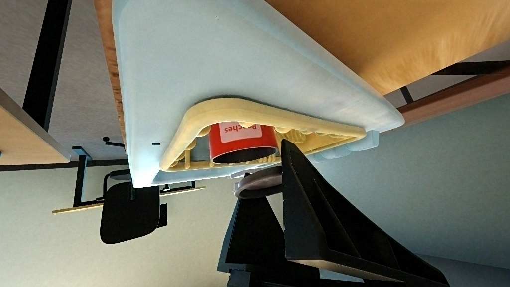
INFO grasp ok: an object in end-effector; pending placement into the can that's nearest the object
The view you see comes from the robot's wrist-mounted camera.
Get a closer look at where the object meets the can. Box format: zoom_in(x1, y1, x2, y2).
zoom_in(190, 80, 350, 240)
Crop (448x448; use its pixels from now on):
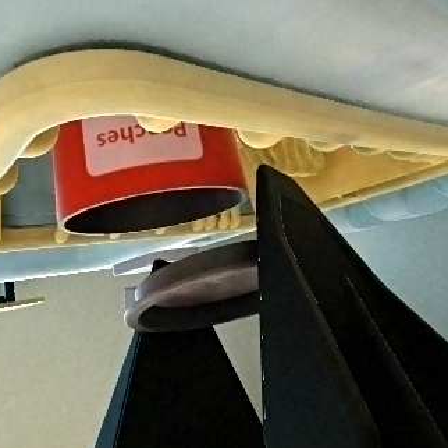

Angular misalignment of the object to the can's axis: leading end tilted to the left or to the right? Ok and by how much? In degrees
left, 3 degrees

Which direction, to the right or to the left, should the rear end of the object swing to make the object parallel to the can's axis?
left

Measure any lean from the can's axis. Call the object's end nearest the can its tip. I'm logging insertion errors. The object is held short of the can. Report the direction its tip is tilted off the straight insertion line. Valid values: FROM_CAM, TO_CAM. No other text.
FROM_CAM

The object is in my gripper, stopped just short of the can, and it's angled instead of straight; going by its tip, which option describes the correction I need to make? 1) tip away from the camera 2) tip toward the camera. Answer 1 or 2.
2

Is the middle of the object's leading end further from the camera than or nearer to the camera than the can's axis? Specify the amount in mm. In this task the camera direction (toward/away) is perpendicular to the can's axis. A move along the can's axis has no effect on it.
Can't tell exactly from this view: somewhere between 2.0 mm nearer and 8.0 mm further. I'd look again from closer, or from another side.

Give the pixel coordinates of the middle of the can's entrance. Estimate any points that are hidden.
[156, 213]

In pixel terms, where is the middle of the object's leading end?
[223, 276]

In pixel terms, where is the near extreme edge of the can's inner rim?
[145, 193]

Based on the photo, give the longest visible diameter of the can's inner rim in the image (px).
182 px

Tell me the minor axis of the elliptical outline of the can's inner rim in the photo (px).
34 px

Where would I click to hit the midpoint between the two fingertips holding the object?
[216, 224]

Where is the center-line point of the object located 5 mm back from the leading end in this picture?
[227, 291]

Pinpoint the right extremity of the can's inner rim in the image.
[244, 196]

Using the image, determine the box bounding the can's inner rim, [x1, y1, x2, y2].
[64, 186, 244, 232]

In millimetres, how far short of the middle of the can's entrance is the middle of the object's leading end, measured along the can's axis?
23.6 mm

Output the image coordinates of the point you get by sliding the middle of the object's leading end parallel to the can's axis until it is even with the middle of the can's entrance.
[209, 205]
